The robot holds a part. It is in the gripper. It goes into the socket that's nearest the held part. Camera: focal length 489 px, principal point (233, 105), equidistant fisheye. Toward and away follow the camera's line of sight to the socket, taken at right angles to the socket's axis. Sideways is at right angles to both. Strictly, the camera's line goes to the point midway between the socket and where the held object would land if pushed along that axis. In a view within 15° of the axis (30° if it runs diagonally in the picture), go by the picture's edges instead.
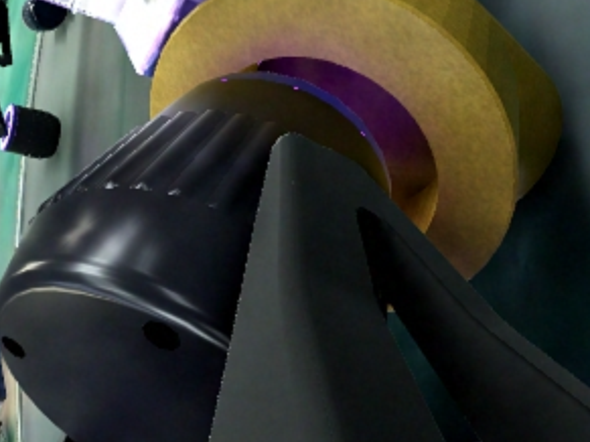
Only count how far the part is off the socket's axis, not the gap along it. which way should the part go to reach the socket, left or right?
right
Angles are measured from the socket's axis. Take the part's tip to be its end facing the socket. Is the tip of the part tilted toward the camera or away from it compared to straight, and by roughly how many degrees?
Away from the camera, 12°
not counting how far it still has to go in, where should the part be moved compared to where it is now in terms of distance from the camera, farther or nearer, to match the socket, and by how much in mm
nearer, 4.5 mm
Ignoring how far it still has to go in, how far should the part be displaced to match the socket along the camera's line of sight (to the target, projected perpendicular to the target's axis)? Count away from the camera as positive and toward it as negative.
-4.5 mm
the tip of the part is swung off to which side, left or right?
left
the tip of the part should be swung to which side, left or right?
right
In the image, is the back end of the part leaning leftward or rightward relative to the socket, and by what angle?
Rightward, 6°
